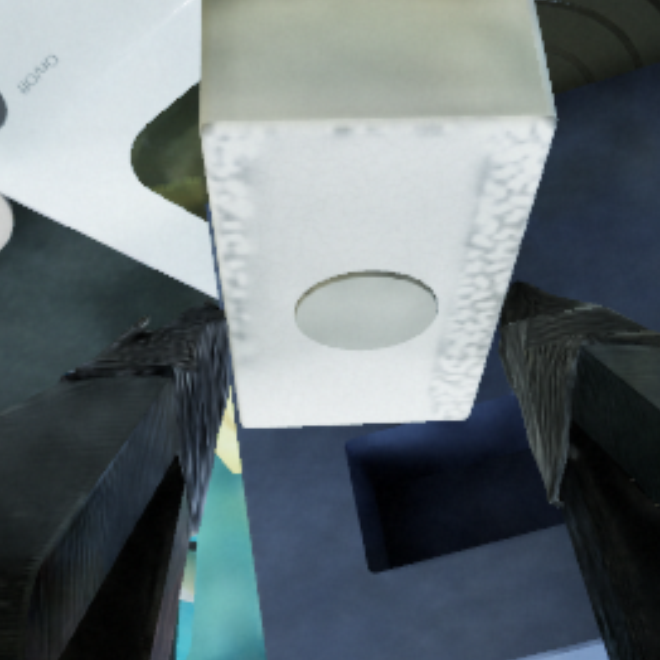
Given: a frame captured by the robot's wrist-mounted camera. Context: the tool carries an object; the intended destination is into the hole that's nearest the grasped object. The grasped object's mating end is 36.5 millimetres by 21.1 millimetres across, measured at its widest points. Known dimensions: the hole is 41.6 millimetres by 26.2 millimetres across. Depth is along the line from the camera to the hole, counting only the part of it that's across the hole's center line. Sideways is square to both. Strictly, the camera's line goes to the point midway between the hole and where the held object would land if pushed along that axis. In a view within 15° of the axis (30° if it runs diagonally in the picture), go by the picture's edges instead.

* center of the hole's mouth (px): (468, 475)
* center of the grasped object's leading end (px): (352, 367)
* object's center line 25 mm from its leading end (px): (358, 285)
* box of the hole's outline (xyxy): [343, 379, 607, 575]
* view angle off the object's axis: 28°
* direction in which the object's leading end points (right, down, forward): [-0.04, 0.48, 0.88]
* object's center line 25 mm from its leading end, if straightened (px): (309, 286)
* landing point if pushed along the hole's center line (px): (385, 430)
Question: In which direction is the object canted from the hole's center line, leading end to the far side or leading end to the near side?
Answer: far side
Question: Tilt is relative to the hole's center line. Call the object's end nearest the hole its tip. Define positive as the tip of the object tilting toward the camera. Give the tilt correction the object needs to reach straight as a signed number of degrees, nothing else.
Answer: 6
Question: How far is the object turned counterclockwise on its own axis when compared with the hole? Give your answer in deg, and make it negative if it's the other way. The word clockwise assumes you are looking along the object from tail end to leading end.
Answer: -7
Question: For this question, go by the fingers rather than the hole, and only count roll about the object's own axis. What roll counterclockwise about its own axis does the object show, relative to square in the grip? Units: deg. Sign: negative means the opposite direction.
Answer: 1
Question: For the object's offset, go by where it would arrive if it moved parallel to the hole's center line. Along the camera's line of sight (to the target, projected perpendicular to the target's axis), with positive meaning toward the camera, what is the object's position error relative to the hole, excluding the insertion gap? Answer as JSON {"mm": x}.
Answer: {"mm": -15}
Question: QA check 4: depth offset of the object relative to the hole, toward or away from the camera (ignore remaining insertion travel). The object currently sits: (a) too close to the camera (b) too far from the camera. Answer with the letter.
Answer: b
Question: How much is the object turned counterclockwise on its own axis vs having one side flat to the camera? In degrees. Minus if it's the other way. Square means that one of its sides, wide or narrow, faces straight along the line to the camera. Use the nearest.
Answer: 7
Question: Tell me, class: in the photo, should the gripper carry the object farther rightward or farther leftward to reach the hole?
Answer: It should carry it farther rightward.
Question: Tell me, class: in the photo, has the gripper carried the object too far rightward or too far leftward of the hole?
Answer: It has carried it too far leftward.
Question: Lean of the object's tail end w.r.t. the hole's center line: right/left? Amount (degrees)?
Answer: 15° right
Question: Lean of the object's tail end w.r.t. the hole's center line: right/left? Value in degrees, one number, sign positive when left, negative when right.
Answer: -15
